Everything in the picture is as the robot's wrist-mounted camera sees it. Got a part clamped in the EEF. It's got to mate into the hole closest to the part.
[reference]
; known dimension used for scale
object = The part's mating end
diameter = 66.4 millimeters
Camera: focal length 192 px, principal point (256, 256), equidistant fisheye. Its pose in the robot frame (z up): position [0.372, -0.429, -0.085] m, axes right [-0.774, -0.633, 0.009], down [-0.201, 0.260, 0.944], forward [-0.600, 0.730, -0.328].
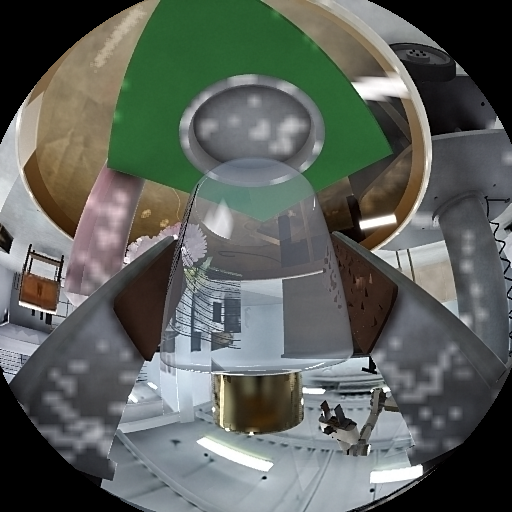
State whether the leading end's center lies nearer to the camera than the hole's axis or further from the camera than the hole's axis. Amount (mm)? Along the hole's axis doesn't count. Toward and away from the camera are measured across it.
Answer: Further, 21 mm
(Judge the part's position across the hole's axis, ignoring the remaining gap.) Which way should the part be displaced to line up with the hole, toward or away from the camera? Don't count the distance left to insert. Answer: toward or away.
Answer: toward
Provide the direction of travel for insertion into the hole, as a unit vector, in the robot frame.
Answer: [0.00, 0.00, -1.00]
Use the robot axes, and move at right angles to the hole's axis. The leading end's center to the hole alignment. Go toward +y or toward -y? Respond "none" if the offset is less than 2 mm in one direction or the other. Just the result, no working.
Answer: -y
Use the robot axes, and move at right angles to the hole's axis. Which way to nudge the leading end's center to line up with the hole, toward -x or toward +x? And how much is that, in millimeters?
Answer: +x, 13 mm
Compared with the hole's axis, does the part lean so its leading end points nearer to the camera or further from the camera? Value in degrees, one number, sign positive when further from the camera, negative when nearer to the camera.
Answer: 12
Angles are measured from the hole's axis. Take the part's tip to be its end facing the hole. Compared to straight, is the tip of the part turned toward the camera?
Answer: No
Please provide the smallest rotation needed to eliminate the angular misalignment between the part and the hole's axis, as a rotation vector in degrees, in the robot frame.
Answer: [-10, -7, 0]
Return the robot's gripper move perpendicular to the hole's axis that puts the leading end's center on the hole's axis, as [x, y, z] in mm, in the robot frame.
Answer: [13.3, -15.7, 0.0]
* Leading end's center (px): (253, 210)
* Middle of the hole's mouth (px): (251, 142)
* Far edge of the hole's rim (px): (251, 182)
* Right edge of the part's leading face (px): (313, 211)
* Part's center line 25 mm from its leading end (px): (254, 250)
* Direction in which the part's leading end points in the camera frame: [-0.03, -0.86, 0.52]
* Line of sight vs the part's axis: 45 deg
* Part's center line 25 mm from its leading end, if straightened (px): (253, 255)
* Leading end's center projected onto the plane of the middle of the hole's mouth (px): (253, 168)
